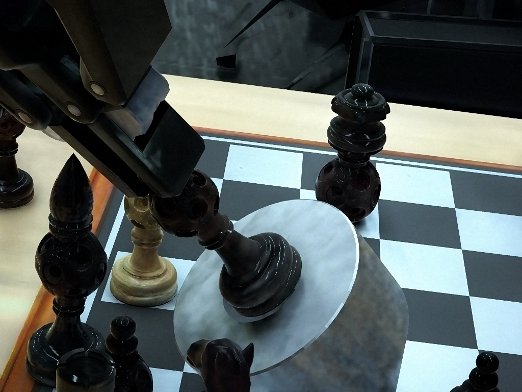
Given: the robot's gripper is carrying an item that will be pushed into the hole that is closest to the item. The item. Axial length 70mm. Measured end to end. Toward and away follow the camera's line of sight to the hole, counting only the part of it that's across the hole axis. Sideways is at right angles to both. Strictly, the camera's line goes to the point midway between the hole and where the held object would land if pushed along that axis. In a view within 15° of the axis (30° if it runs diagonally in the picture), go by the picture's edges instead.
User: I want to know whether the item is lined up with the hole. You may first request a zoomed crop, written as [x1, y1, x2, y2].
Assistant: [140, 132, 400, 392]
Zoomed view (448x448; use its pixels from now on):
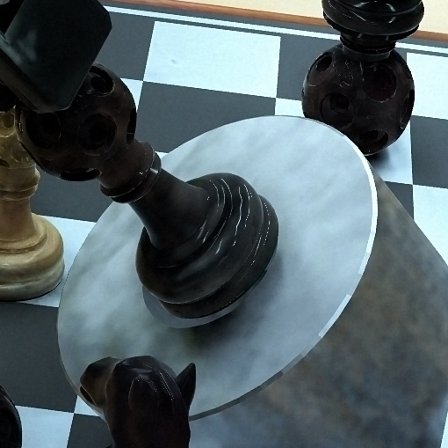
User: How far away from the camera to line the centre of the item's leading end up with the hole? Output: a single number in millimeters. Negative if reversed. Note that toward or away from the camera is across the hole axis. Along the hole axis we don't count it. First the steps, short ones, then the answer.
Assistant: Leading end at (220, 258), hole at (209, 261)
Gap along the axis ≈ 5.3 mm
Pushed straight in, it lands at (233, 273)
Its miss has a component of 25.5 px toward the camera
Scale that way ≈ 3.35 px/mm
Offset = 25.5 / 3.35 = 7.6 mm
Answer: +7.6
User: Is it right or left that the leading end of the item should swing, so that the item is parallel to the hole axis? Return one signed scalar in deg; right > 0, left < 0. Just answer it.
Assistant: -3
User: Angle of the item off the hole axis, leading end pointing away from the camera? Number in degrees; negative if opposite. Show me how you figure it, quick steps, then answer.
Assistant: Leading end at (220, 258)
30 mm back along its center line: (125, 166)
If it were straight, that would be at (137, 166)
The difference has a component of 8.7 px away from the camera
At about 3.27 px/mm, that's 8.7 / 3.27 = 2.7 mm
Its tail end leans asin(2.7 / 30) = 5° that way, so its leading end points toward the camera
Answer: -5
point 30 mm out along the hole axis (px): (128, 171)
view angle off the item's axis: 54°
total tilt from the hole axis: 6°
